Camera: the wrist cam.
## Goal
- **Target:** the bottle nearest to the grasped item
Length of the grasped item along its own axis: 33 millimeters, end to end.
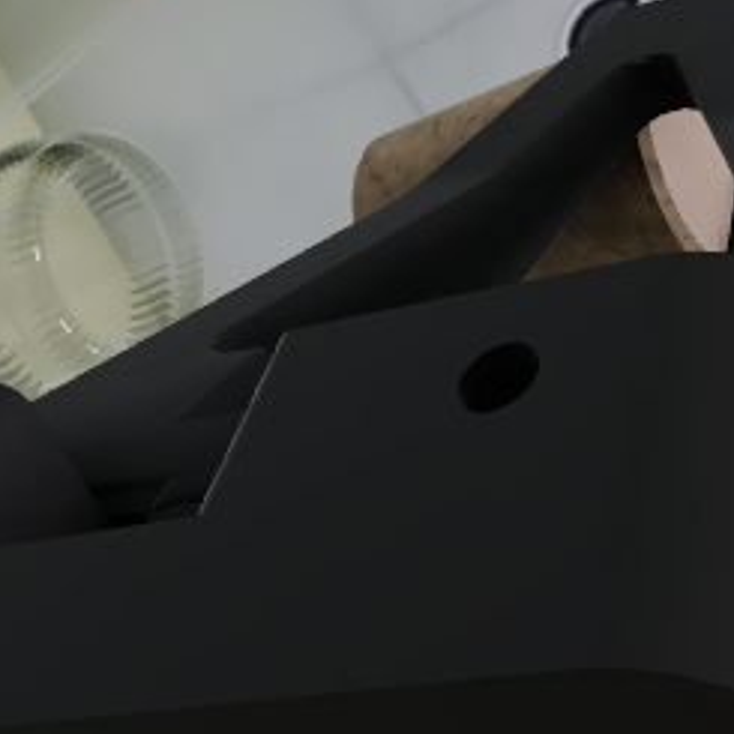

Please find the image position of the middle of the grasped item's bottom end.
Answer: (395, 220)

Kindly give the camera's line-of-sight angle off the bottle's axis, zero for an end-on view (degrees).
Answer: 50

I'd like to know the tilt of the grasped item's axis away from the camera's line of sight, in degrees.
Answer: 58

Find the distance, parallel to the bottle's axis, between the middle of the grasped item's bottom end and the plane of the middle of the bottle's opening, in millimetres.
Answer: 33.9 mm

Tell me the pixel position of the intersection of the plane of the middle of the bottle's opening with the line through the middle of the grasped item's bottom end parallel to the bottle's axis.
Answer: (146, 328)

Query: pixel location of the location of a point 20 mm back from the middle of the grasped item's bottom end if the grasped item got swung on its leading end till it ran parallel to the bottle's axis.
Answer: (561, 148)

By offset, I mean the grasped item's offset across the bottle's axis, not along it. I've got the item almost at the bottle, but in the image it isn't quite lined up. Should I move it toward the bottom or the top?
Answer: top

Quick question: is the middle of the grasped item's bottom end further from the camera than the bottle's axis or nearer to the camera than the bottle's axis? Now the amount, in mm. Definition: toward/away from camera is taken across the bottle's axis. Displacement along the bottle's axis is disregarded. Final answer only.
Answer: 1.4 mm nearer

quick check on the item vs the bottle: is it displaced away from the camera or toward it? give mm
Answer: toward the camera, 1.4 mm

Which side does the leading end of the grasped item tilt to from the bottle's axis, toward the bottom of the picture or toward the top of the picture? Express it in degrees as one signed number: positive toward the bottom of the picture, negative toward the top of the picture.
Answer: -7

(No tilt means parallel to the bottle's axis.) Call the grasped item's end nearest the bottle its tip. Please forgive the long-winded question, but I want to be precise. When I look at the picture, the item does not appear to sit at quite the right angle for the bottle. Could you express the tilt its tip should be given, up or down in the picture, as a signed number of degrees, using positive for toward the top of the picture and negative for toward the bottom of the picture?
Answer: -7°

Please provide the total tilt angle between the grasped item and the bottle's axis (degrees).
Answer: 7
